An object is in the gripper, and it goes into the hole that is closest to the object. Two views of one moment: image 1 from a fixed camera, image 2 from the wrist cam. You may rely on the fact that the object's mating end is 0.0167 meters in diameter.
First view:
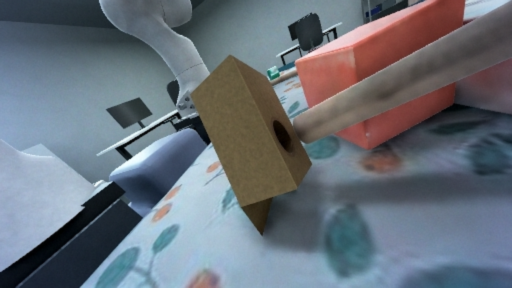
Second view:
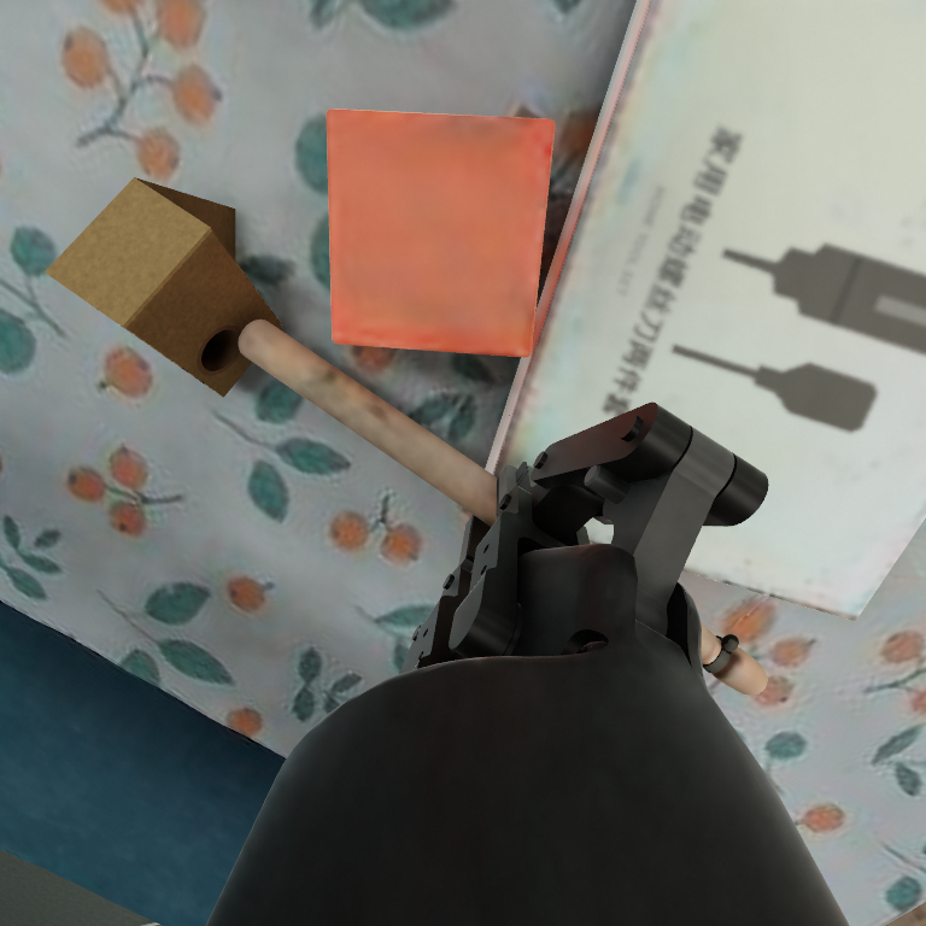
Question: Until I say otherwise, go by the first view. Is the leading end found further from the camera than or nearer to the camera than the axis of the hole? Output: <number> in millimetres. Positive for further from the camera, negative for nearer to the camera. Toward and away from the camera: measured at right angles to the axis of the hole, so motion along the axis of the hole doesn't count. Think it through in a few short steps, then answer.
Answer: The first view: leading end at (296, 133), hole at (283, 136)
The second view: leading end at (247, 333), hole at (221, 350)
Let g be the gap along the axis, d the offset away from the first view's camera, and s the offset downward in the first view
s ≈ 1.5 mm
In the first view it looks 6.9 mm out along the axis: 0.95 g + 0.31 d = 6.9
In the second view it looks -11.8 mm across the axis (down is positive): -1.0 d + 0.02 s = -11.8
Solving: g = 3.4 mm, d = 11.8 mm
Final answer: 11.8
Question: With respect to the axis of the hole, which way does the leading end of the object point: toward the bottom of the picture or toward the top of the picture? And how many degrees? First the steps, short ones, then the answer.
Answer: Leading end at (296, 133)
50 mm back along its center line: (406, 79)
If it were straight, that would be at (405, 77)
The difference has a component of 3.2 px toward the bottom of the picture
At about 2.45 px/mm, that's 3.2 / 2.45 = 1.3 mm
Its tail end leans asin(1.3 / 50) = 1° that way, so its leading end points toward the top of the picture
Final answer: up, 1 deg
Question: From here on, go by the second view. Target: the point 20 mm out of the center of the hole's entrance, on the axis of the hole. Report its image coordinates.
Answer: (260, 378)
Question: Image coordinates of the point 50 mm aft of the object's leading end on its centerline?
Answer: (348, 402)
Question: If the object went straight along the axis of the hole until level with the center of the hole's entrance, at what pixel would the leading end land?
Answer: (241, 328)
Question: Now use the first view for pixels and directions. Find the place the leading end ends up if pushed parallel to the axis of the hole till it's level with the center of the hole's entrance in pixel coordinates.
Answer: (290, 135)
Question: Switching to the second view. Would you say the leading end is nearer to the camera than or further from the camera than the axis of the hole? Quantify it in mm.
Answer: further, 2.1 mm
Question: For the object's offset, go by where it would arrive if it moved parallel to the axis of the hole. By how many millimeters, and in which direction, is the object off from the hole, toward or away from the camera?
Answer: 2.1 mm away from the camera
